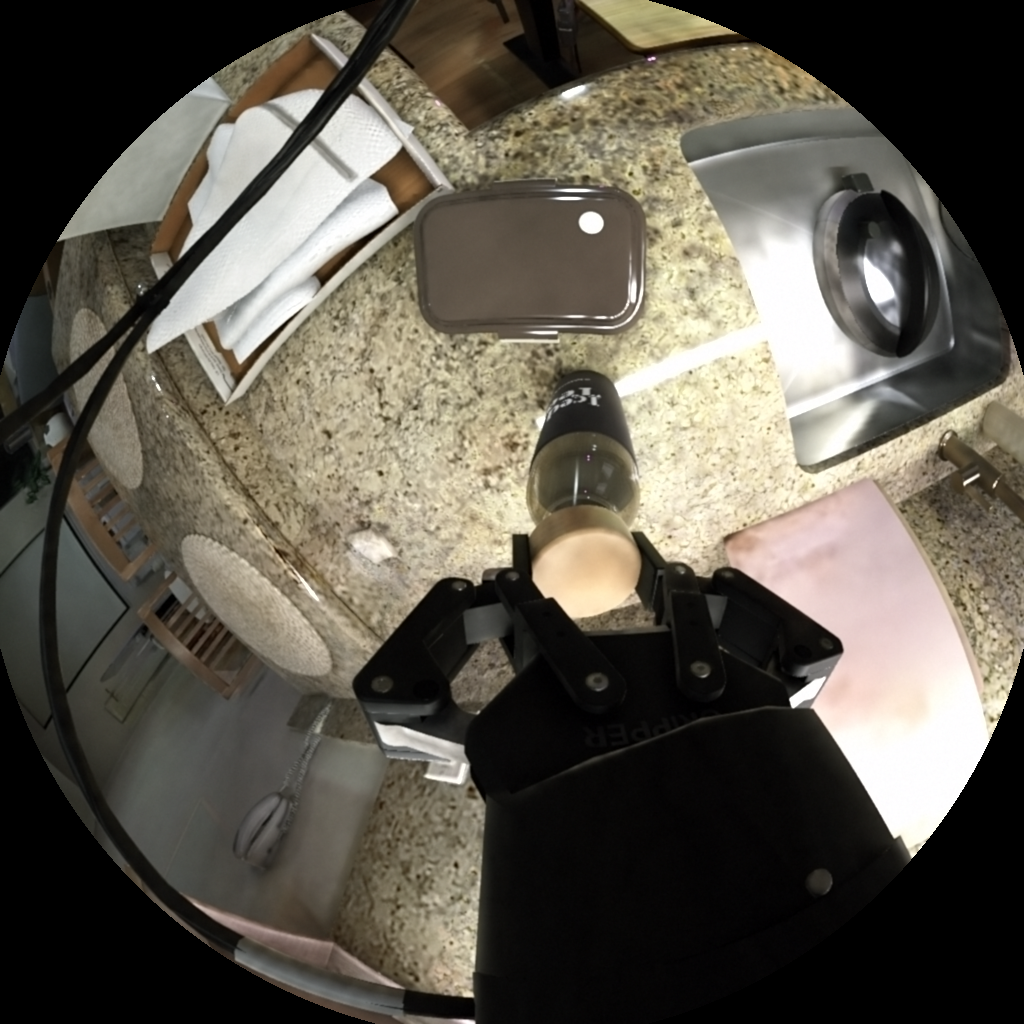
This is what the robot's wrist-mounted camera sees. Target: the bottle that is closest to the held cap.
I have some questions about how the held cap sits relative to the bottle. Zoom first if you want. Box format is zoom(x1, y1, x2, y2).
zoom(480, 460, 630, 610)
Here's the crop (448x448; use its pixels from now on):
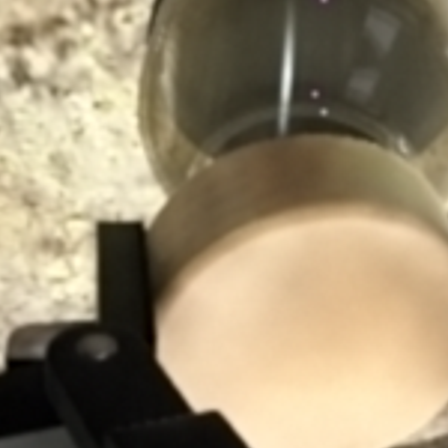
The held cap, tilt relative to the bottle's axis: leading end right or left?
left
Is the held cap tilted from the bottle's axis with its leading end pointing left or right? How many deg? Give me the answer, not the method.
11° left
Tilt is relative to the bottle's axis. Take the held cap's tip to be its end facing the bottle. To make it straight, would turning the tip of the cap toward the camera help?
Yes
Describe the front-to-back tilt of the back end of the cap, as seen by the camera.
Leaning toward the camera
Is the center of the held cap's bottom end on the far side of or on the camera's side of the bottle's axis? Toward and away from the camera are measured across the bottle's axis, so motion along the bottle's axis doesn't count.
camera's side
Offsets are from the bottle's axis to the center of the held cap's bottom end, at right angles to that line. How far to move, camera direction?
2.6 mm away from the camera.
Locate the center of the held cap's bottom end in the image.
(294, 267)
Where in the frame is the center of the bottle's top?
(302, 206)
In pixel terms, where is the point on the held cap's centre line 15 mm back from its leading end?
(310, 328)
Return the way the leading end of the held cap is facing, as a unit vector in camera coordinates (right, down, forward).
[-0.01, -0.51, 0.86]
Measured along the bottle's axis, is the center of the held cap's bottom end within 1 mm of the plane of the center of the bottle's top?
no
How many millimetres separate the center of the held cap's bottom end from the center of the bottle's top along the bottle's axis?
19.2 mm
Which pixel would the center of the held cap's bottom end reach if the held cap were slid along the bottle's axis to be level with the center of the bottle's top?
(299, 194)
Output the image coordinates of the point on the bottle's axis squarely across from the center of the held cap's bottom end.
(298, 280)
